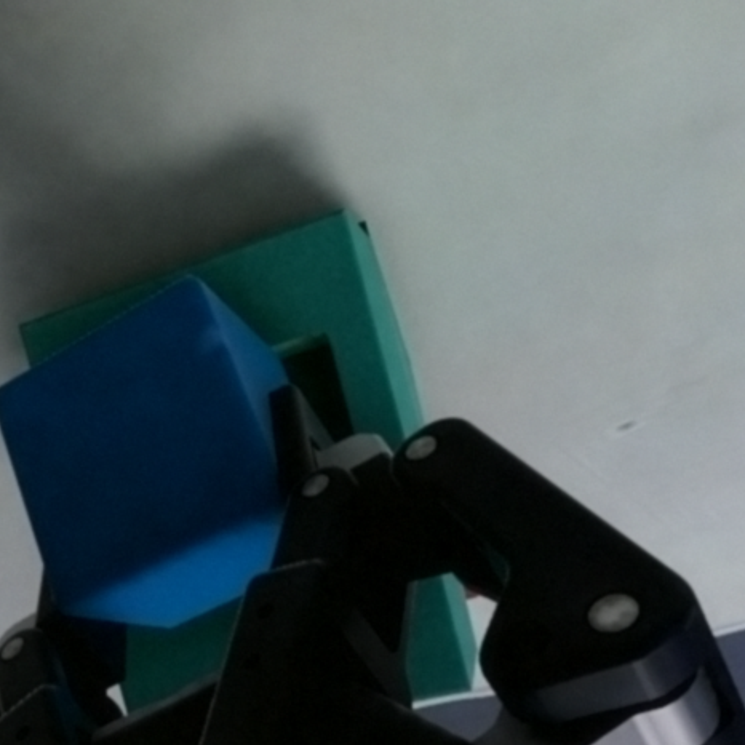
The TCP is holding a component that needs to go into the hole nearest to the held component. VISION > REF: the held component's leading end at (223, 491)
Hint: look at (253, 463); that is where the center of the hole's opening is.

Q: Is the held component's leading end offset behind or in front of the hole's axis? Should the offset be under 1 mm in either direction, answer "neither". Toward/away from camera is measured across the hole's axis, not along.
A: Behind

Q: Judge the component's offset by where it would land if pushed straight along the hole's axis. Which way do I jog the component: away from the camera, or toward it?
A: toward

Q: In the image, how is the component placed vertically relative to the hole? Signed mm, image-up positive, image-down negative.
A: -4.6 mm

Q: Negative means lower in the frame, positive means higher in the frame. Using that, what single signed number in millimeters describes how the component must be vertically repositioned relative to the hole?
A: +4.6 mm

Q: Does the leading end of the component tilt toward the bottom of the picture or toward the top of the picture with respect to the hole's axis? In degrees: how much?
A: 16° down

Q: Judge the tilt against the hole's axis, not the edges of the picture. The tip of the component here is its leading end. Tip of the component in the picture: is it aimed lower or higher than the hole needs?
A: lower

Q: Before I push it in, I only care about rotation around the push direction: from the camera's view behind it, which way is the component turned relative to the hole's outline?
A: Counterclockwise

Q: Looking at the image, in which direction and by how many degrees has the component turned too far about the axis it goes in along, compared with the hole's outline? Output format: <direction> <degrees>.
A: counterclockwise 11

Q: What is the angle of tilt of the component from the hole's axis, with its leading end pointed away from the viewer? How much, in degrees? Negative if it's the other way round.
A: -2

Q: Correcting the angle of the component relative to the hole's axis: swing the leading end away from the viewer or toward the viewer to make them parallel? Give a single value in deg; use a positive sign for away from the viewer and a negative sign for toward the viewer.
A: 2
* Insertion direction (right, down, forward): [0.29, -0.12, 0.95]
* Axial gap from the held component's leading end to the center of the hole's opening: 8.3 mm
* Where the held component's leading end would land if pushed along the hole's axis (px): (233, 488)
